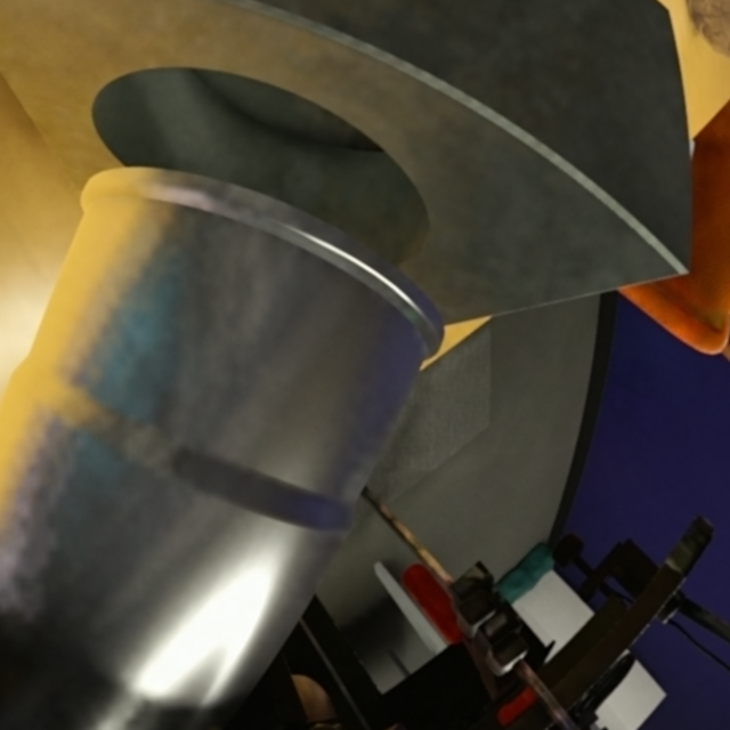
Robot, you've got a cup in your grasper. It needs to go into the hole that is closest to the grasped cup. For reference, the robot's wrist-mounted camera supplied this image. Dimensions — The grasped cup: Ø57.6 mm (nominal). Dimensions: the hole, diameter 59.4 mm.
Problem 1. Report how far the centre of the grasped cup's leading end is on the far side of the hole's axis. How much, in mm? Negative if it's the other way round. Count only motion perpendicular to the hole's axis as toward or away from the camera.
-4.7
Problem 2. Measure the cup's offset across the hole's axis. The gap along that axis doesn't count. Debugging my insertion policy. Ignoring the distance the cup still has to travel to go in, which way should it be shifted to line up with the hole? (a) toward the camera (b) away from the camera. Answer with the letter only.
b
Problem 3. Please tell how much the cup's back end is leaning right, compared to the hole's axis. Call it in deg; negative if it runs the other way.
-1
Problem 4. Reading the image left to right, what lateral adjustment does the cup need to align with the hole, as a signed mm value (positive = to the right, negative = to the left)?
-6.2 mm
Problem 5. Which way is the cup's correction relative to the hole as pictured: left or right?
Left
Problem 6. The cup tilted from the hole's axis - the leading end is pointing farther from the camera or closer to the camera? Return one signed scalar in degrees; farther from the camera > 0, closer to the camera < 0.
-1
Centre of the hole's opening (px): (254, 184)
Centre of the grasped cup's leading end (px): (261, 270)
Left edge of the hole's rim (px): (94, 128)
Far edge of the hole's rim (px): (239, 234)
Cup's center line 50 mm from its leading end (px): (128, 563)
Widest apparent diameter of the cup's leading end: 388 px
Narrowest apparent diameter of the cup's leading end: 106 px
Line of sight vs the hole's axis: 66°
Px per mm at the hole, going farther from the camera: 2.3
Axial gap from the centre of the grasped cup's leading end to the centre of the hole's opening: 14.9 mm
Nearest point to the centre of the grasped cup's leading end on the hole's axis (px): (222, 261)
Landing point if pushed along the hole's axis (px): (294, 188)
